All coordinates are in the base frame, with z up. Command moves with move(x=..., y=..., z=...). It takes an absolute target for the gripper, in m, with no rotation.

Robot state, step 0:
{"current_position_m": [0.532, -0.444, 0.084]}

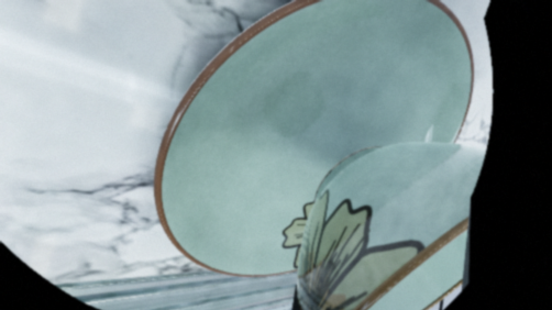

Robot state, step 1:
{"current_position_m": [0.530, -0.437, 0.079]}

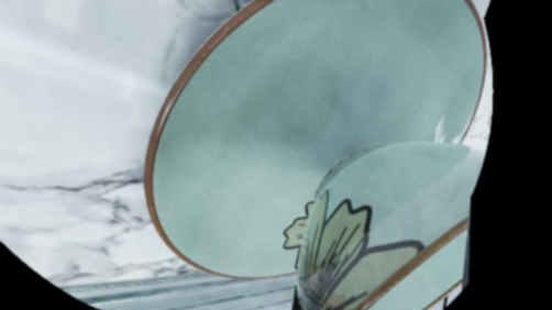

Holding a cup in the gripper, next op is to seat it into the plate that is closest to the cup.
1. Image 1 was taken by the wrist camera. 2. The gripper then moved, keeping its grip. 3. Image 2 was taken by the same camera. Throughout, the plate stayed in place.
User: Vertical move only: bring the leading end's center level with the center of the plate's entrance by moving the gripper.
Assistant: move(x=0.530, y=-0.437, z=0.066)
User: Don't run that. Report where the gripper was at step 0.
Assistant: [0.532, -0.444, 0.084]
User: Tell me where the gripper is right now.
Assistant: [0.530, -0.437, 0.079]
